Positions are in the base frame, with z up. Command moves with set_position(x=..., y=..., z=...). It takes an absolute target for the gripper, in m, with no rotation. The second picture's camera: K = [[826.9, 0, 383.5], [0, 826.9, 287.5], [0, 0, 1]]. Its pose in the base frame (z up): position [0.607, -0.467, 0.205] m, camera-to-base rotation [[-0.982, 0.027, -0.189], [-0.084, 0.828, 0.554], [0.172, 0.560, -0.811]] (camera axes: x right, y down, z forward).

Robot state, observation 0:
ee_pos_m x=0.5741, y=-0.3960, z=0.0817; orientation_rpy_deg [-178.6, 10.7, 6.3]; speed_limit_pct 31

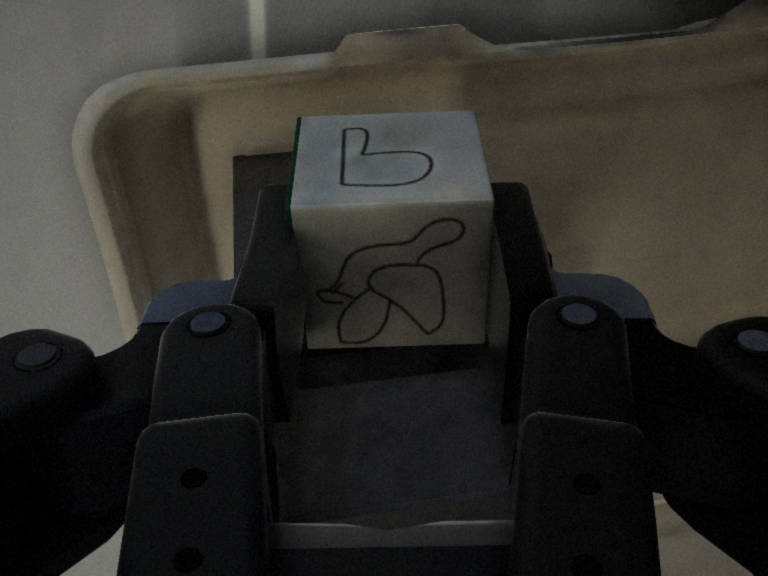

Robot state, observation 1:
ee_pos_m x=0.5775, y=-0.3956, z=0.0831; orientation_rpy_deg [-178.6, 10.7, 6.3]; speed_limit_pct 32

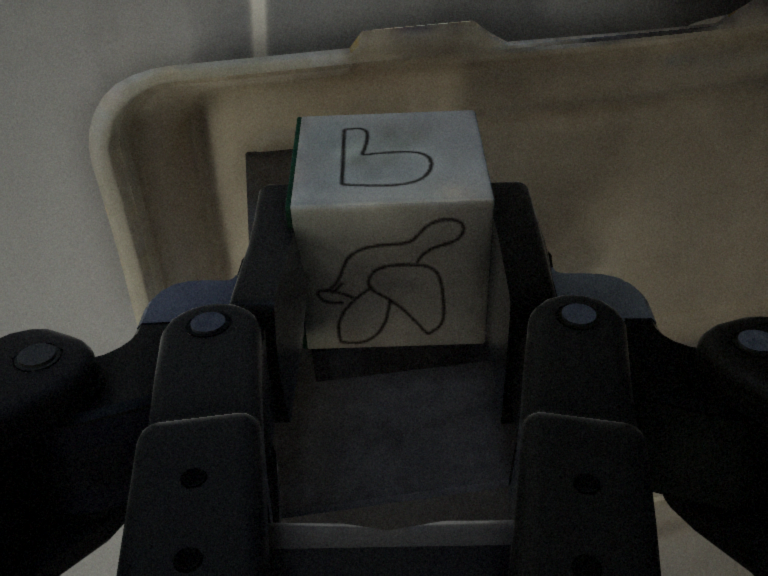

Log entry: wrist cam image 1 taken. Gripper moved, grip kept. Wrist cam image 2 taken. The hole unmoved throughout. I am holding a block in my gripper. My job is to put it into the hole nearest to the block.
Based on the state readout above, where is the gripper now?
x=0.5775, y=-0.3956, z=0.0831
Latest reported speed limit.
32%
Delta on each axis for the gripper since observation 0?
x=0.0034, y=0.0004, z=0.0014
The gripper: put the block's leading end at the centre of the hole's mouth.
set_position(x=0.5766, y=-0.3895, z=0.0828)
